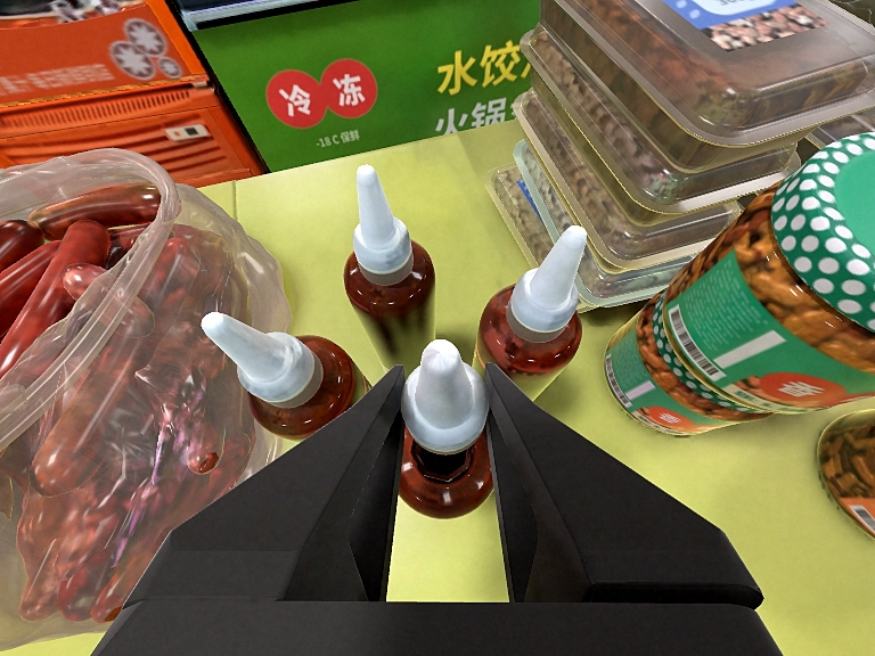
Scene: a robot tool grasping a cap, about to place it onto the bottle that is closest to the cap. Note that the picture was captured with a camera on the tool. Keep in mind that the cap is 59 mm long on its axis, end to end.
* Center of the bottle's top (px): (442, 446)
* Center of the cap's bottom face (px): (445, 413)
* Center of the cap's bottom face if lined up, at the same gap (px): (441, 444)
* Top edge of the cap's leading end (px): (445, 374)
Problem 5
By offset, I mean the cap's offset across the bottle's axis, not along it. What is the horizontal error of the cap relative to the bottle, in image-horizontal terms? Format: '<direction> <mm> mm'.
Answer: right 1.4 mm
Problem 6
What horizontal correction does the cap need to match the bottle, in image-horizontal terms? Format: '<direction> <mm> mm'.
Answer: left 1.4 mm
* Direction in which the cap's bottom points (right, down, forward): [0.03, 0.42, 0.91]
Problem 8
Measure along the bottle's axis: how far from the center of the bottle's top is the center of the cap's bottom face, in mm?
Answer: Unclear from nearly end-on: roughly 3 to 17 mm. A side view would settle it.
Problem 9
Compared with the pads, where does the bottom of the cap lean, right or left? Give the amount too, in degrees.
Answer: Left, 0.3 degrees
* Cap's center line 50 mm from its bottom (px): (442, 367)
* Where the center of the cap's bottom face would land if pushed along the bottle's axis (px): (445, 416)
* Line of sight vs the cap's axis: 11.4 degrees
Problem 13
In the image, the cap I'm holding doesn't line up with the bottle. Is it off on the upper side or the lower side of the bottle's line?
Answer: upper
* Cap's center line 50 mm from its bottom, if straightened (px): (442, 368)
